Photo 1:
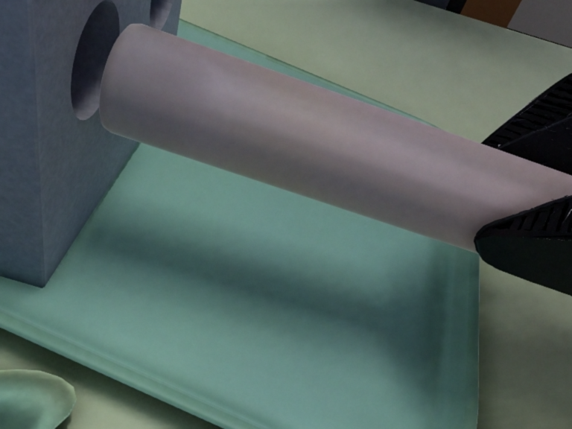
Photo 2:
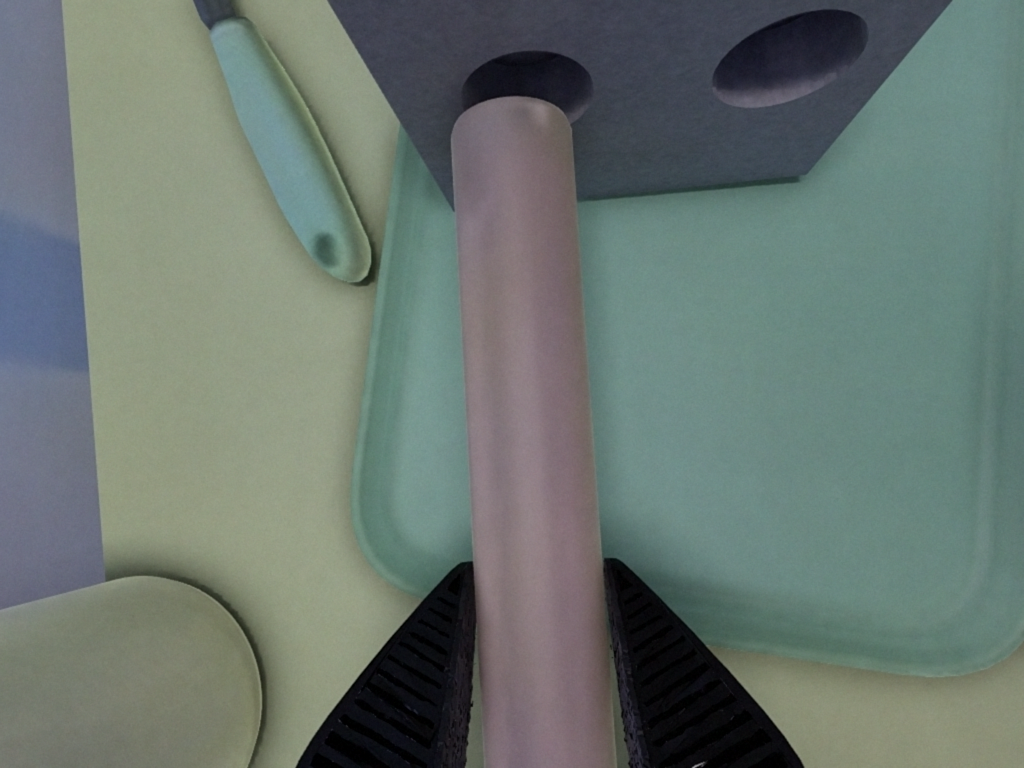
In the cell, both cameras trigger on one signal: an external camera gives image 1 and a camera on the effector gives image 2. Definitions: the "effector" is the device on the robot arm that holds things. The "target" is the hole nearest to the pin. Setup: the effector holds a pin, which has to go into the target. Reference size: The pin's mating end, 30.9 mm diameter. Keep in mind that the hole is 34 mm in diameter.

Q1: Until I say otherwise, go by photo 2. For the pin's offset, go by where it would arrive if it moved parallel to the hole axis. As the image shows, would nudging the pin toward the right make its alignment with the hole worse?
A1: No

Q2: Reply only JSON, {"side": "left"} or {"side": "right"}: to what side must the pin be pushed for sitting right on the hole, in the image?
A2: {"side": "right"}

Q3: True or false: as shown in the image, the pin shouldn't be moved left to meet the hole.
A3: True
